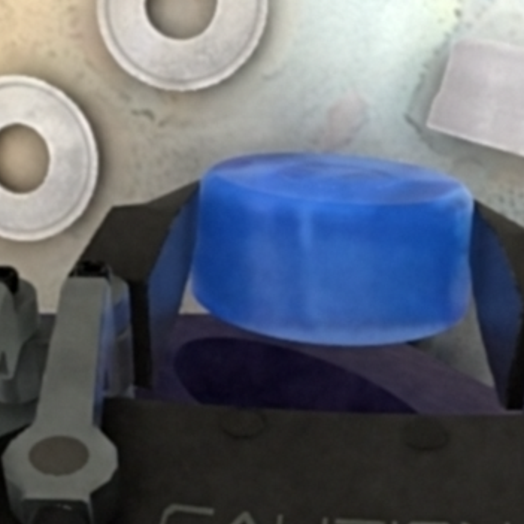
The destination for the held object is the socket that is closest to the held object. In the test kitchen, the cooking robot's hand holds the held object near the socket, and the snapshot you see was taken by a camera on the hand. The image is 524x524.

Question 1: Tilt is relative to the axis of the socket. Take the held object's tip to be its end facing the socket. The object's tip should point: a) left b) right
a
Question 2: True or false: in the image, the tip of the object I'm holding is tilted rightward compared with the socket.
True
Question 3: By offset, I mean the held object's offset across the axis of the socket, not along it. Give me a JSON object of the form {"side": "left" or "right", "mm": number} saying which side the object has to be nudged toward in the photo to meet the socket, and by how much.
{"side": "right", "mm": 4.1}
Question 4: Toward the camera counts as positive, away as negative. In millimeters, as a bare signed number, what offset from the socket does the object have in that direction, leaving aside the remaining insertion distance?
-2.1
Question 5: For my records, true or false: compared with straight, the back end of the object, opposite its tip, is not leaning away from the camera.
True
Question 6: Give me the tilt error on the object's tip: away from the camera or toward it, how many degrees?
Away from the camera, 7°
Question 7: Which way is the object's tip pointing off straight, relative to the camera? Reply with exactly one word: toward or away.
away
